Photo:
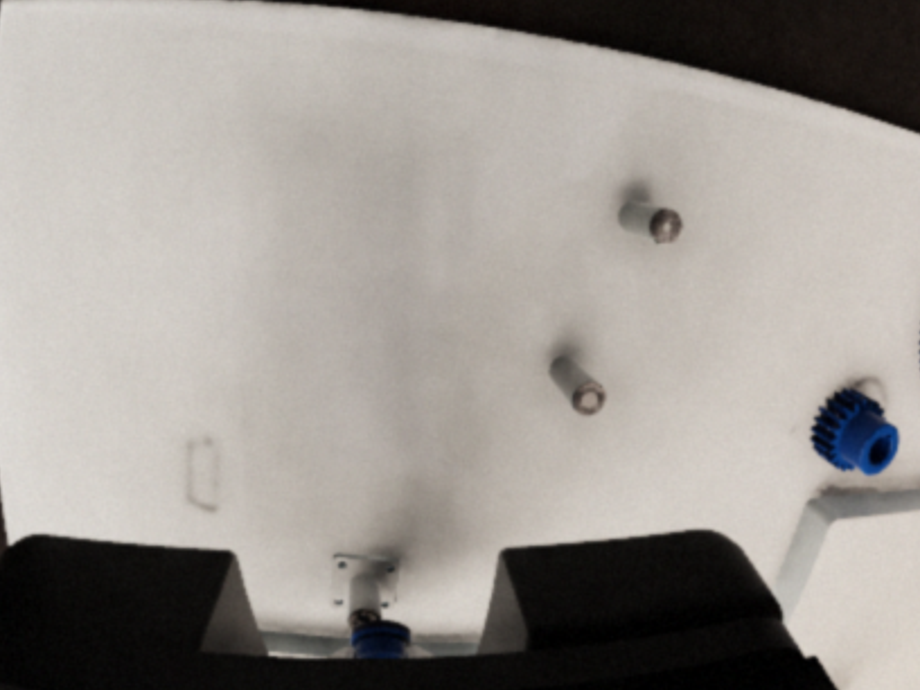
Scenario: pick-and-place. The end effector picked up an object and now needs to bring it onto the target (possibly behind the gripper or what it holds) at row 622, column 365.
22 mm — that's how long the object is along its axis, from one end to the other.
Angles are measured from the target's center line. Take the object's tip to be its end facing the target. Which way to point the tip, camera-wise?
Away from the camera.

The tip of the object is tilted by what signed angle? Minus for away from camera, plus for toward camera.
+23°

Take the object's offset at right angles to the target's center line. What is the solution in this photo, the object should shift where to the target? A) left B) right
A

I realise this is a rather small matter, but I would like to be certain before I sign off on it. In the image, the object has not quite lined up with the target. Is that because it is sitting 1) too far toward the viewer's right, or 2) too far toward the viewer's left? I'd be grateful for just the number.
1

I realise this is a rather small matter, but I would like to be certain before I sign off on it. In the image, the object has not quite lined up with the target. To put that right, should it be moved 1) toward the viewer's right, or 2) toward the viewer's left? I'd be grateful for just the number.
2
